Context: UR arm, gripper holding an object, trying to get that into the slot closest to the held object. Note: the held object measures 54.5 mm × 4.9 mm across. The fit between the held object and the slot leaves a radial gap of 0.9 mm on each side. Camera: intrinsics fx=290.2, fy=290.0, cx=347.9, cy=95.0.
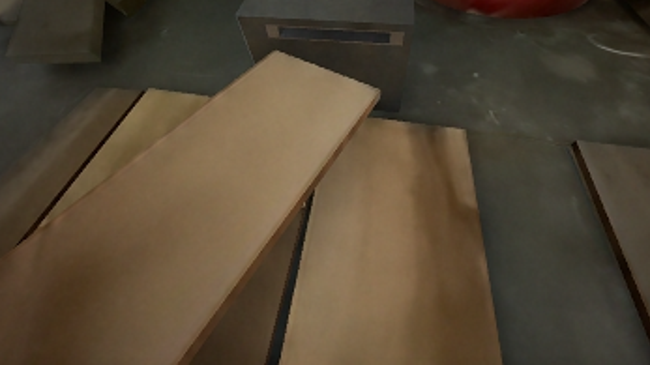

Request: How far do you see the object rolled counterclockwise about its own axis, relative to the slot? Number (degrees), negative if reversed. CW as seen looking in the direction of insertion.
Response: -1
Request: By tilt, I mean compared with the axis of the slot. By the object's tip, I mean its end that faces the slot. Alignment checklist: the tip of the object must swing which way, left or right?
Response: left
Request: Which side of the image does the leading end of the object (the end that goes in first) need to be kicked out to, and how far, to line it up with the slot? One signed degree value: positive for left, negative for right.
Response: 23°
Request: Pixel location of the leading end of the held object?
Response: (324, 72)
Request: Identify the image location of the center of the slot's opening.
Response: (333, 35)
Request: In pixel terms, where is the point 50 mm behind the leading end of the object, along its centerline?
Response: (241, 154)
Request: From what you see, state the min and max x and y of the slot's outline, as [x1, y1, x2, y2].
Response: [277, 26, 390, 43]
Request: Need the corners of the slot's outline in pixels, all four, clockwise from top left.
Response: (277, 26), (390, 32), (389, 43), (280, 37)
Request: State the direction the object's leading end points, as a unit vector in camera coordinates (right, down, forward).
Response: [0.50, -0.60, 0.63]
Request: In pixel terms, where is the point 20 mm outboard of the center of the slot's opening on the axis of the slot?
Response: (326, 62)
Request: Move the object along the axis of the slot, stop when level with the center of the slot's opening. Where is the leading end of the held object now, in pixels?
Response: (334, 35)
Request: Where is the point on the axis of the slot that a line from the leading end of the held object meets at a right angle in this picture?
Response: (323, 71)
